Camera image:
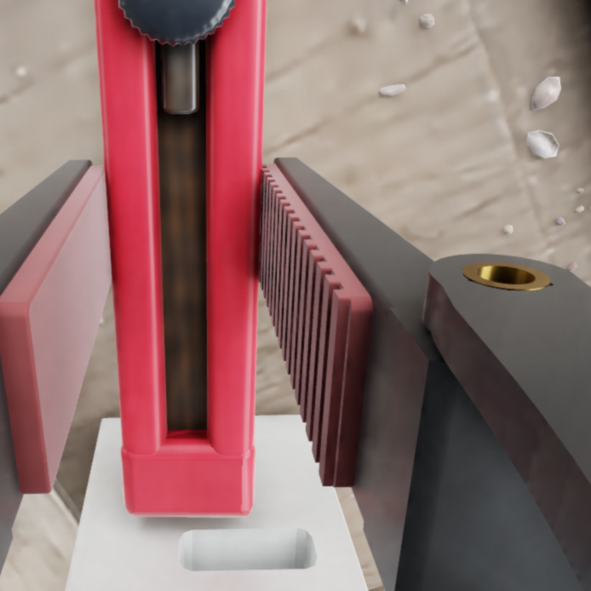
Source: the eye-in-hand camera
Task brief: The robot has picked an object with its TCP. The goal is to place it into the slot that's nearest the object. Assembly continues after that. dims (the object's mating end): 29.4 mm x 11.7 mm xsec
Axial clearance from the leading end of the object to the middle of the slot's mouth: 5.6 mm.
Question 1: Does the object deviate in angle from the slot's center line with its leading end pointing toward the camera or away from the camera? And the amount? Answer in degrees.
Toward, 1°

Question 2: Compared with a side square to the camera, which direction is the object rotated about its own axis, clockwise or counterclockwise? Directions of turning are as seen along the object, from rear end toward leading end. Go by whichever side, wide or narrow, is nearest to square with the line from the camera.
Clockwise

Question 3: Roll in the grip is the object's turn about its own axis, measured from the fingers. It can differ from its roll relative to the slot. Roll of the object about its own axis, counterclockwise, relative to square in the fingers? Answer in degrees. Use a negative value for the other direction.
-3

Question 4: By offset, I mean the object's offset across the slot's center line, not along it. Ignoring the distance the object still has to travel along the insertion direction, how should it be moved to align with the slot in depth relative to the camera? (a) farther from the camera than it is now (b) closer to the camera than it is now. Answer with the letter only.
b

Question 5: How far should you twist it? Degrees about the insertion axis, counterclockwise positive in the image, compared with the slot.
+2

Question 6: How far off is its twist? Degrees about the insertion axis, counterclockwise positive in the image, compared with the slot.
-2
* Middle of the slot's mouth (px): (247, 548)
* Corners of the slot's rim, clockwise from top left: (179, 530), (309, 527), (320, 568), (178, 571)
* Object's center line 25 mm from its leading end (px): (187, 412)
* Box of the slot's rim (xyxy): [178, 527, 320, 571]
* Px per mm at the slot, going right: 4.5
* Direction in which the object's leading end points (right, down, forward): [0.01, 0.92, 0.39]
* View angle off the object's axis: 51°
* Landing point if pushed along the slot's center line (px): (189, 524)
